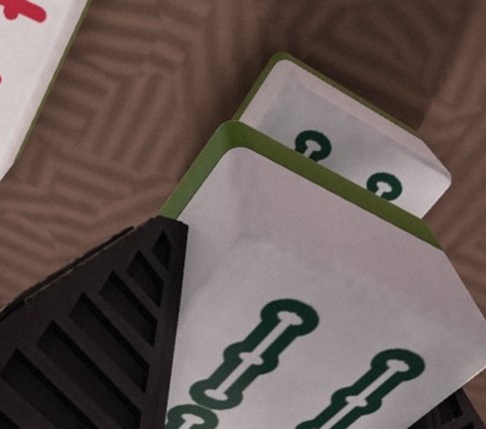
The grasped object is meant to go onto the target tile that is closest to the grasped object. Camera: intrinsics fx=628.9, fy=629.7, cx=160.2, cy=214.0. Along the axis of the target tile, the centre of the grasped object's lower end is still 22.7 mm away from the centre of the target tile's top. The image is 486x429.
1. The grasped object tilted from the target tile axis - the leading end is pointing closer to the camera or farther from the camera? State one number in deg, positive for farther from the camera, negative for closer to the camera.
-9

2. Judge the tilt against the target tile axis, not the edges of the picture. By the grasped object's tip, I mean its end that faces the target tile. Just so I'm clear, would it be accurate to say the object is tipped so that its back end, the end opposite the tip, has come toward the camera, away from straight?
No

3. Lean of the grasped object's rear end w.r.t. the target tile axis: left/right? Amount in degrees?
right, 4 degrees

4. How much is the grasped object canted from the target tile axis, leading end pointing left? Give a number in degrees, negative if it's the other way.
+4

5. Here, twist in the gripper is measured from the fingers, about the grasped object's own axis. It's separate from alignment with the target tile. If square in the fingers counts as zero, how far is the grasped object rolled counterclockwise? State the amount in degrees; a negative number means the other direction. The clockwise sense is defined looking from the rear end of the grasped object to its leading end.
0

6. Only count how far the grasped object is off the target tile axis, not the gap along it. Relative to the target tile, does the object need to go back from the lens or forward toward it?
Back from the lens, 5 mm.

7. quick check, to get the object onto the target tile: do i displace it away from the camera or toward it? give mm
away from the camera, 5 mm

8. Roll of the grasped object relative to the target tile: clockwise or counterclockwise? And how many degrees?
clockwise, 1 degree
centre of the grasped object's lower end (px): (234, 288)
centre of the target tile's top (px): (294, 238)
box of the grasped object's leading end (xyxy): [61, 109, 433, 412]
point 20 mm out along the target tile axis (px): (307, 299)
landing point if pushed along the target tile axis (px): (230, 220)
